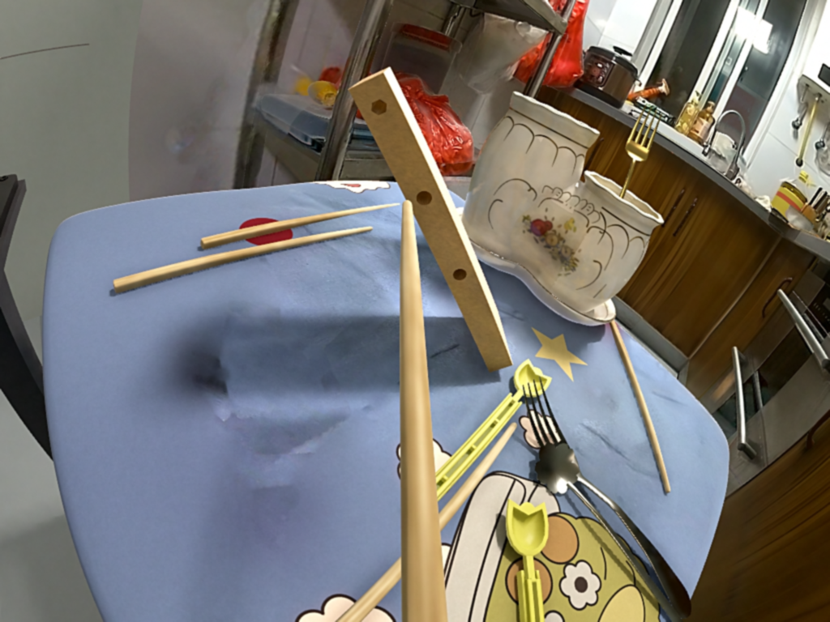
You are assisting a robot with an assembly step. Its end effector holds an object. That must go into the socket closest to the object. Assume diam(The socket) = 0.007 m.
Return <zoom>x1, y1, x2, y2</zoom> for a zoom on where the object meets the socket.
<zoom>360, 170, 460, 270</zoom>
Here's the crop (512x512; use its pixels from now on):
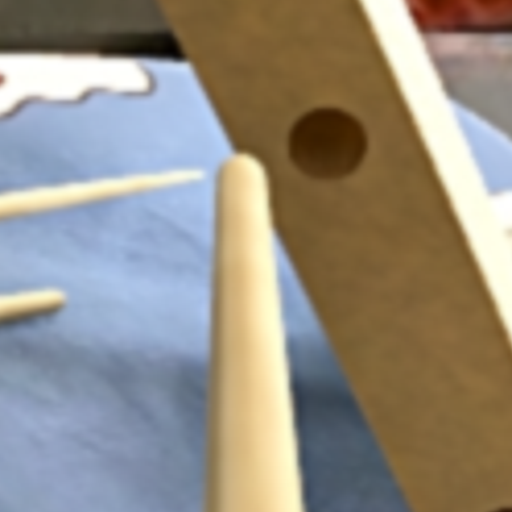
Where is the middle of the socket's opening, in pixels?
[327, 144]
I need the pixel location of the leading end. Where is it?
[240, 171]
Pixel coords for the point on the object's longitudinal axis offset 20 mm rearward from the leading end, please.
[244, 282]
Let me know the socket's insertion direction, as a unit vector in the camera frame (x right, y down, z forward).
[-0.02, -0.63, 0.77]
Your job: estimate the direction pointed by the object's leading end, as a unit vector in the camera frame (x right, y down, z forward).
[-0.03, -0.64, 0.77]
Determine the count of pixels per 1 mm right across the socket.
11.3
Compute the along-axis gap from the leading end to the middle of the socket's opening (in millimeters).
16
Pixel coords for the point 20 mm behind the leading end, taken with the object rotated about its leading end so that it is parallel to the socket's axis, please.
[240, 280]
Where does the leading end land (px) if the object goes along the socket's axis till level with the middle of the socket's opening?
[240, 100]
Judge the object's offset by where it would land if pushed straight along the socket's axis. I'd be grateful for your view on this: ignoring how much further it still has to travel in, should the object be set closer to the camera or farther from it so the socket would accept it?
farther
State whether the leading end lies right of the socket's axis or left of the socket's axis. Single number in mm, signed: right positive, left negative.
-7
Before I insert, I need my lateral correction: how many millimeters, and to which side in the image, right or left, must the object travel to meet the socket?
7 mm, right
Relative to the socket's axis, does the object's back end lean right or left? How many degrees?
0.8° right
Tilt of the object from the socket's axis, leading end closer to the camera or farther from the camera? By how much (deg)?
0.5° closer
